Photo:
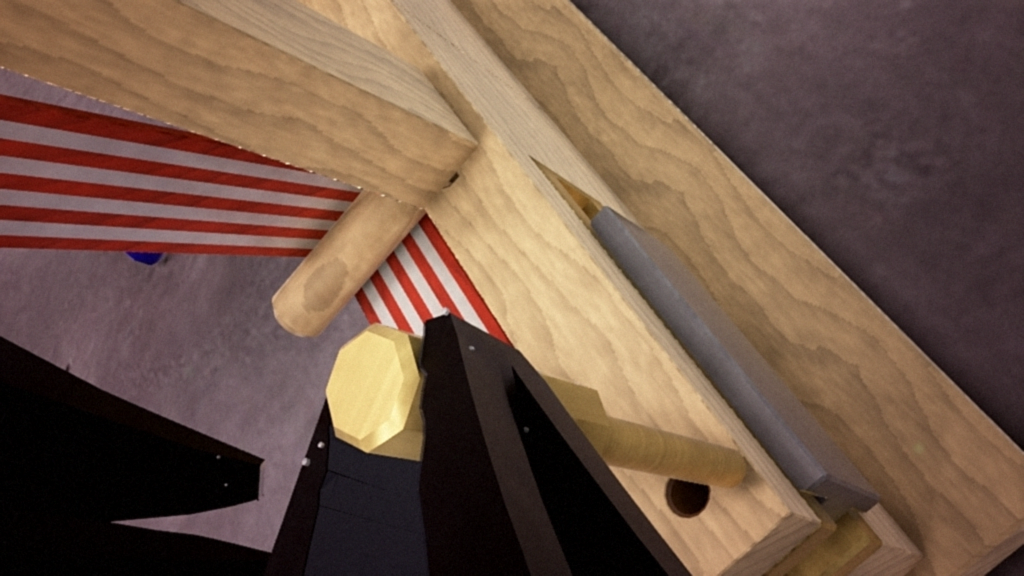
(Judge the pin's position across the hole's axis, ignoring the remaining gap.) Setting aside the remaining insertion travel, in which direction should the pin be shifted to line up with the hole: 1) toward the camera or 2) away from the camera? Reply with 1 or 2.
2
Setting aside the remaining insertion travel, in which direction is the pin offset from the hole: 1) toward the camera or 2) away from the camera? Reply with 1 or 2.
1
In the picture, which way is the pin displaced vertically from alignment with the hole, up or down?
Up
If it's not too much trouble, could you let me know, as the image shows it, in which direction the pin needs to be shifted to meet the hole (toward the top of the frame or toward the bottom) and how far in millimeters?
Toward the bottom of the frame, 5.5 mm
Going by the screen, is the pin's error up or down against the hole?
The error is up on the screen.
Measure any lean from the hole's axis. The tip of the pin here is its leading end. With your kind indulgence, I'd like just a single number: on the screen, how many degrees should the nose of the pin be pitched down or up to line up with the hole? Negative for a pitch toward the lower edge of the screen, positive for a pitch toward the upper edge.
-3°
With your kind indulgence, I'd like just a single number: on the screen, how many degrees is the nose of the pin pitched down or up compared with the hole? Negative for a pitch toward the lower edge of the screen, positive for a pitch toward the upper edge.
+3°
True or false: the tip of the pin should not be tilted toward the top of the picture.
True
